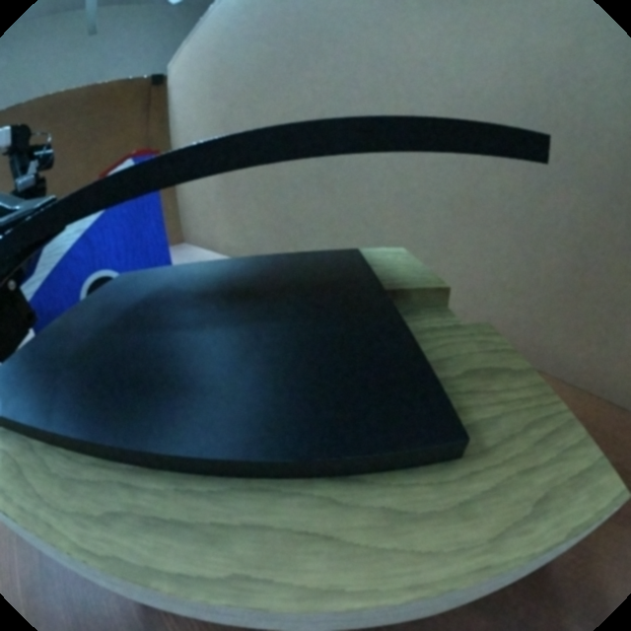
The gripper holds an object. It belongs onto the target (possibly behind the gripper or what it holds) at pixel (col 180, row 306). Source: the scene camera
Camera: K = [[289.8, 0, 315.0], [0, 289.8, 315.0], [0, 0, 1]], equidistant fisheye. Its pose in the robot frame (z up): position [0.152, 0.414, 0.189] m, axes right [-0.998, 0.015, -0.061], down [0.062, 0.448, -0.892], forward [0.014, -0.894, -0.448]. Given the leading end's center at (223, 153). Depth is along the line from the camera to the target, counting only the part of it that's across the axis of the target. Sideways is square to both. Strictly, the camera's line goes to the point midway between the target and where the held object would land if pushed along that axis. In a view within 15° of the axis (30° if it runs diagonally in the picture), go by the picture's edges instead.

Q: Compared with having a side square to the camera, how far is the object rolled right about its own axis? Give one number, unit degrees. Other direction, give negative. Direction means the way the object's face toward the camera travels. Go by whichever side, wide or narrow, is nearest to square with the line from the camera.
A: -17

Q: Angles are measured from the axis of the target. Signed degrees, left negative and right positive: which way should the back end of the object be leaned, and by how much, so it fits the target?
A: +7°

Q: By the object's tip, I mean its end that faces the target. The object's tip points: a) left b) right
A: b

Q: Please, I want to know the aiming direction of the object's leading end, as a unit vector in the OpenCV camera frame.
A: [0.12, 0.78, 0.61]

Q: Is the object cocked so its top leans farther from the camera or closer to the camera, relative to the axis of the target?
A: closer

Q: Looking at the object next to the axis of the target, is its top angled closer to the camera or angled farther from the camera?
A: closer

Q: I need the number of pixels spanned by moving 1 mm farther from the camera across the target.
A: 1.1

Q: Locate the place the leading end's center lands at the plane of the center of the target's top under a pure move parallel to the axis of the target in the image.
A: (240, 285)

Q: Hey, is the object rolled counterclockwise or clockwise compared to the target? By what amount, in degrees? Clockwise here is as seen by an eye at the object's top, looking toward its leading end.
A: 1° clockwise

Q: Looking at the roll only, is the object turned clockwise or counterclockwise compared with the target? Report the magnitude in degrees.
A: 1° clockwise

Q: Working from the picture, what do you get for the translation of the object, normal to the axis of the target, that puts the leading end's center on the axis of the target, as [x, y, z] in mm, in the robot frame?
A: [17.3, 14.6, 0.0]

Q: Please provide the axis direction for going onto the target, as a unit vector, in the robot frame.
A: [0.00, 0.00, -1.00]

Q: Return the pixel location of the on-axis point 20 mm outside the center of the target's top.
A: (166, 245)

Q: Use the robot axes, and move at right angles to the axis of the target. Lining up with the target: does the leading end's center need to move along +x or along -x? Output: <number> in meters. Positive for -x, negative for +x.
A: -0.017

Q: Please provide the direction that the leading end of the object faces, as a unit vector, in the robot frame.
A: [-0.06, -0.19, -0.98]

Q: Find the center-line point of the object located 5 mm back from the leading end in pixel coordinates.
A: (220, 138)

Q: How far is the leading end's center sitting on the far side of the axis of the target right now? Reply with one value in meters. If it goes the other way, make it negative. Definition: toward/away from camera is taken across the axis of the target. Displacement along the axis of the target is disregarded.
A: 0.007

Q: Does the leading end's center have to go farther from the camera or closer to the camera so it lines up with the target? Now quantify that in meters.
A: 0.007 m closer

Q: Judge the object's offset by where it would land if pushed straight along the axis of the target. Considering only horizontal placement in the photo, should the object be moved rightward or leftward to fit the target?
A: It should be moved leftward.

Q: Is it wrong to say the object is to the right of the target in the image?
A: No

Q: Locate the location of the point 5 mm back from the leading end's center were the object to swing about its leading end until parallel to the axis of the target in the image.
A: (222, 138)
